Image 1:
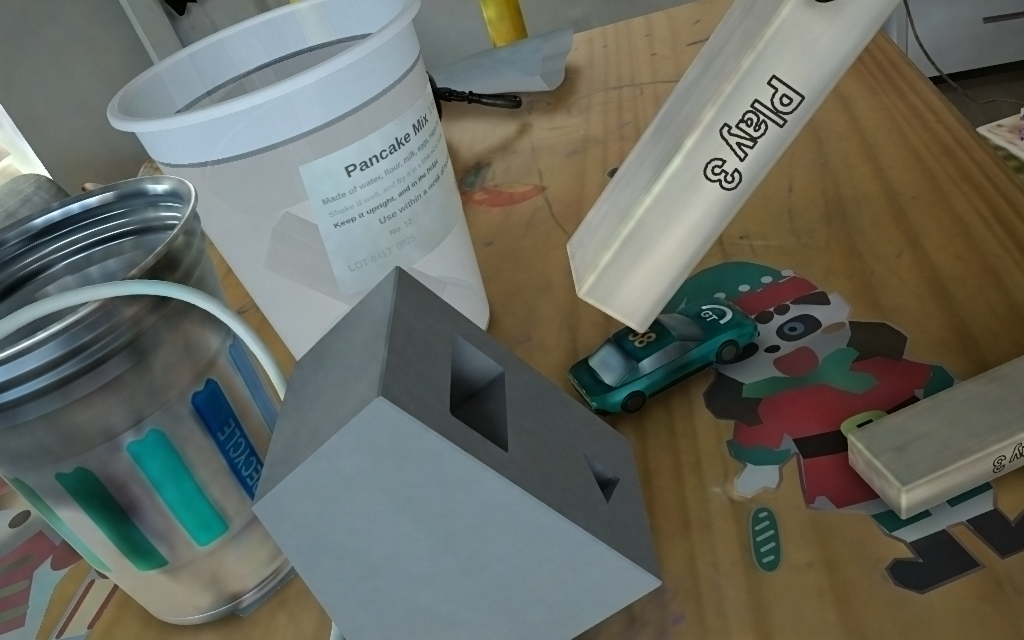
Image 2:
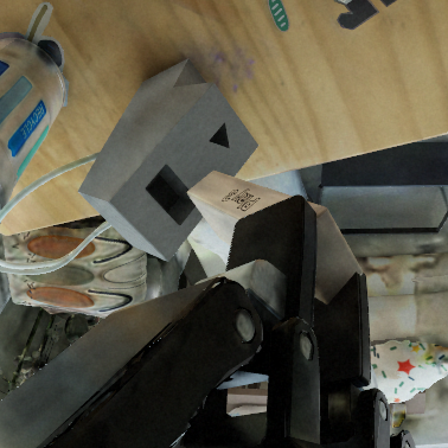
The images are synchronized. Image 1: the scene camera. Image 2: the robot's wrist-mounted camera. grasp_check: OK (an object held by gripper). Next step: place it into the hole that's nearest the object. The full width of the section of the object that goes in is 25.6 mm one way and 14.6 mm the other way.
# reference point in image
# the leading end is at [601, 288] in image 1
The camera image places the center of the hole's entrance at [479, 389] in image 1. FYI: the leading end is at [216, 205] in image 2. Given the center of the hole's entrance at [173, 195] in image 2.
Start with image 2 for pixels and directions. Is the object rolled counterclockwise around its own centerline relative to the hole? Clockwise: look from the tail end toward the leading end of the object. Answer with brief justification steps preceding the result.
Across its leading end, its midline runs from [203, 216] to [230, 193]
Matched to the hole, that would run from [204, 218] to [229, 192]
So it's rolled about 7° clockwise
=> no
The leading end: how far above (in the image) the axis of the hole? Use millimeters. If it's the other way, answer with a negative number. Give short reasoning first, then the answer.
Leading end at [216, 205], hole at [173, 195]
Gap along the axis ≈ 33.8 mm
Pushed straight in, it lands at [172, 195]
Its miss has a component of 0.1 px toward the bottom of the picture
Scale that way ≈ 2.17 px/mm
Offset = 0.1 / 2.17 = 0.0 mm
=> 0.0
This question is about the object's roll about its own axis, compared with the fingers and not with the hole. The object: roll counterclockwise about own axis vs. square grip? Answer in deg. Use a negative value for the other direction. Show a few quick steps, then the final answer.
Across its leading end, its midline runs from [203, 216] to [230, 193]
Square in the fingers, that would run from [204, 218] to [228, 192]
So it's rolled about 8° clockwise
=> -8
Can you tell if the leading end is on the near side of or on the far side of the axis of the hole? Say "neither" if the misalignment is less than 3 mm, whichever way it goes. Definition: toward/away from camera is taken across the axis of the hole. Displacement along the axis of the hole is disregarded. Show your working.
Image 2: leading end at [216, 205], hole at [173, 195]
Image 1: leading end at [601, 288], hole at [479, 389]
Let g be the gap along the axis, d the offset away from image 2's camera, and s the offset downward in image 2
s ≈ 0.0 mm
In image 2 it looks 18.0 mm out along the axis: 0.54 g + 0.84 d = 18.0
In image 1 it looks 29.9 mm out along the axis: 0.88 g - 0.22 d - 0.41 s = 29.9
Solving: g = 33.9 mm, d = -0.4 mm
=> neither
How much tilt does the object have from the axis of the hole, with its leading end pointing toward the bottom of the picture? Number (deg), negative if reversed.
-6
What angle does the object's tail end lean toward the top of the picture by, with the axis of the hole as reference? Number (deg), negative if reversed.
-6
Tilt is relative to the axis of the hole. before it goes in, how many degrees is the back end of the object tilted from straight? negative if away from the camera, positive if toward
+13°
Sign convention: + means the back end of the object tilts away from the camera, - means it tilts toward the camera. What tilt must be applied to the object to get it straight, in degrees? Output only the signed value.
+13
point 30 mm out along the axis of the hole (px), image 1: [586, 301]
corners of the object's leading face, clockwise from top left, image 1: [564, 245], [623, 280], [643, 336], [575, 296]
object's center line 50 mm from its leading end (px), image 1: [772, 54]
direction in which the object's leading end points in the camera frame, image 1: [-0.53, 0.77, 0.36]
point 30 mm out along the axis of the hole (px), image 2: [211, 203]
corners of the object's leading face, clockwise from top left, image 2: [185, 192], [213, 169], [246, 217], [219, 239]
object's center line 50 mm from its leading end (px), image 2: [279, 235]
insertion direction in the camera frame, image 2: [-0.66, -0.08, 0.75]
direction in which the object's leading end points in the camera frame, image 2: [-0.46, -0.13, 0.88]
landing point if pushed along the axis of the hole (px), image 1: [478, 388]
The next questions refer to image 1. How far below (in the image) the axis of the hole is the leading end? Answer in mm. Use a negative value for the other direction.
-0.2
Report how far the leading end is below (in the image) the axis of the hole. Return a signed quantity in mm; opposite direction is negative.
-0.2
